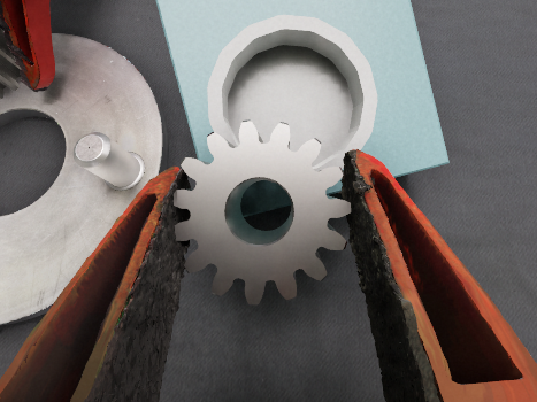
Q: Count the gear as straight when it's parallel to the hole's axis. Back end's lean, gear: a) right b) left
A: b
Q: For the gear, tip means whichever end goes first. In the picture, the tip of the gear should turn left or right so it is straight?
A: left
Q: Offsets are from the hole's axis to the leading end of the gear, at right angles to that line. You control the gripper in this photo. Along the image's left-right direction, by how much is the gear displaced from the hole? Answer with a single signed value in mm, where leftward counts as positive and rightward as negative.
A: +8.6 mm
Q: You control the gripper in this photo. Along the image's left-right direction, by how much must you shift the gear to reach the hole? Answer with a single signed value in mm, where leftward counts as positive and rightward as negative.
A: -8.6 mm
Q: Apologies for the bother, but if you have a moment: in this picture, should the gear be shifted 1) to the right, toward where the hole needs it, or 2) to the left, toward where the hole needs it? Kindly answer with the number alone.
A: 1
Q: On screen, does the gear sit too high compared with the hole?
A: No
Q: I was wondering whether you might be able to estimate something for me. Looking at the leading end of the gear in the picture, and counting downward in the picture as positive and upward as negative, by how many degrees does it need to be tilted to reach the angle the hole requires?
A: -3°
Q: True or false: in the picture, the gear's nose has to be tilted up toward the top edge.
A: True
